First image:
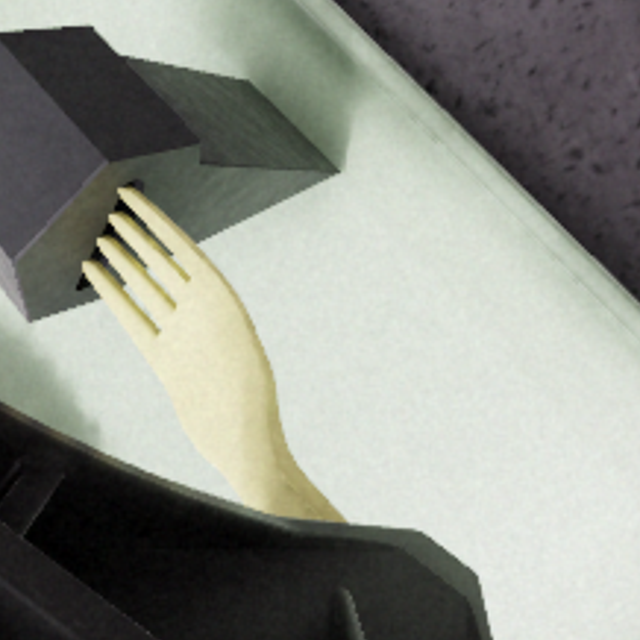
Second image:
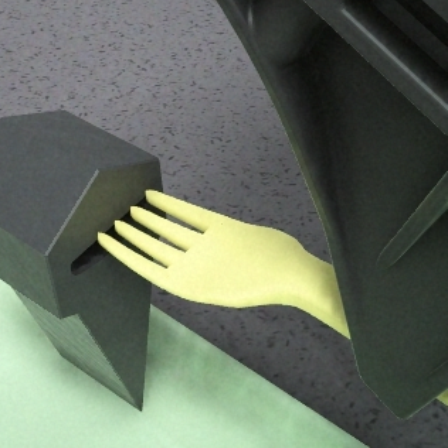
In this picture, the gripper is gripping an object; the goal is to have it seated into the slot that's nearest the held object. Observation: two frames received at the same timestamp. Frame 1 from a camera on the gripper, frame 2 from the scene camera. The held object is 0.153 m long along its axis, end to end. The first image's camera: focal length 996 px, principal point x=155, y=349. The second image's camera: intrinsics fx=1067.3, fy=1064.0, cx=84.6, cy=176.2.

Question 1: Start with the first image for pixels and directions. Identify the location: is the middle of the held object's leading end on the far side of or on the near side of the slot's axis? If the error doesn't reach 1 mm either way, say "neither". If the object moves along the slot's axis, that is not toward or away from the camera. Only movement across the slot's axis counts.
Near side
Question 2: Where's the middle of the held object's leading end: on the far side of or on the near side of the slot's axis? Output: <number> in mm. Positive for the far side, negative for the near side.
-6.7
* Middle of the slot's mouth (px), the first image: x=113, y=236
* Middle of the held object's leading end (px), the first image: x=106, y=225
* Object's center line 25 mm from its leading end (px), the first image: x=193, y=325
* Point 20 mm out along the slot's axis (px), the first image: x=180, y=312
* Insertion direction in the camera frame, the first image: [-0.61, -0.72, 0.33]
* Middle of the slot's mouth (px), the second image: x=111, y=239
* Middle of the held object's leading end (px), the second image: x=123, y=216
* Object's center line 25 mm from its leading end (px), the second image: x=202, y=260
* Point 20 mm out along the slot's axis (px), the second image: x=172, y=274
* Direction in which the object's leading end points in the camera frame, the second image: [-0.72, -0.40, 0.57]
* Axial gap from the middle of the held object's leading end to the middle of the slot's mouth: 0.7 mm
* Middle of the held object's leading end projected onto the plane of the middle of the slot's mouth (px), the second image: x=121, y=214
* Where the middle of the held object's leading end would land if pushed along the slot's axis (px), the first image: x=103, y=223
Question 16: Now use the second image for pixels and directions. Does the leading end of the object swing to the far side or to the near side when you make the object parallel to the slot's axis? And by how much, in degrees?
0°
